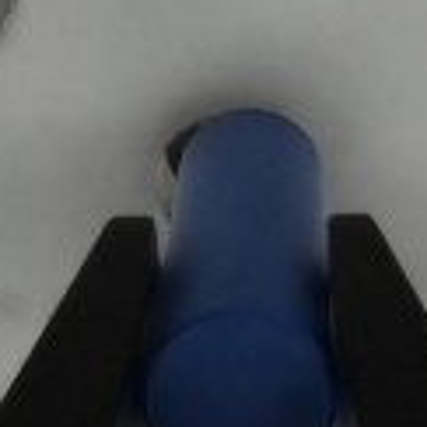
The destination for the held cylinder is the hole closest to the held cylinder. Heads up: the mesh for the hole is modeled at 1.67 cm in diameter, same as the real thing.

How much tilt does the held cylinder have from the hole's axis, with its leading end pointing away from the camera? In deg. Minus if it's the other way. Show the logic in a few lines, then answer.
If it were straight, the held cylinder would be seen about 22° from end-on
It's seen about 21° from end-on
Its back end leans 22 - 21 = 1° towards the camera, so its leading end points away from the camera
Answer: +1
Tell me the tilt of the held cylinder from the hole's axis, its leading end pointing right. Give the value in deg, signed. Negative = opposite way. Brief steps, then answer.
Leading end at [250, 174]
50 mm back along its center line: [240, 397]
If it were straight, that would be at [241, 404]
The difference has a component of 2.0 px left
At about 12.31 px/mm, that's 2.0 / 12.31 = 0.2 mm
Its back end leans asin(0.2 / 50) = 0° that way
Answer: 0
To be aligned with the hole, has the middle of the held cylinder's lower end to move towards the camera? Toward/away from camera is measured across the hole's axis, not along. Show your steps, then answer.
Leading end at [250, 174], hole at [228, 184]
Gap along the axis ≈ 5.6 mm
Pushed straight in, it lands at [251, 156]
Its miss has a component of 29.4 px towards the camera
Scale that way ≈ 8.14 px/mm
Offset = 29.4 / 8.14 = 3.6 mm
Answer: no
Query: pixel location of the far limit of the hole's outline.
[224, 252]
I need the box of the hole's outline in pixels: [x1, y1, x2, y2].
[156, 115, 300, 252]
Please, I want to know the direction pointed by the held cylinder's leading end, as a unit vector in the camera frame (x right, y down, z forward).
[0.05, -0.19, 0.98]
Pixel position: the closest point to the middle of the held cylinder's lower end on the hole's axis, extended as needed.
[226, 203]
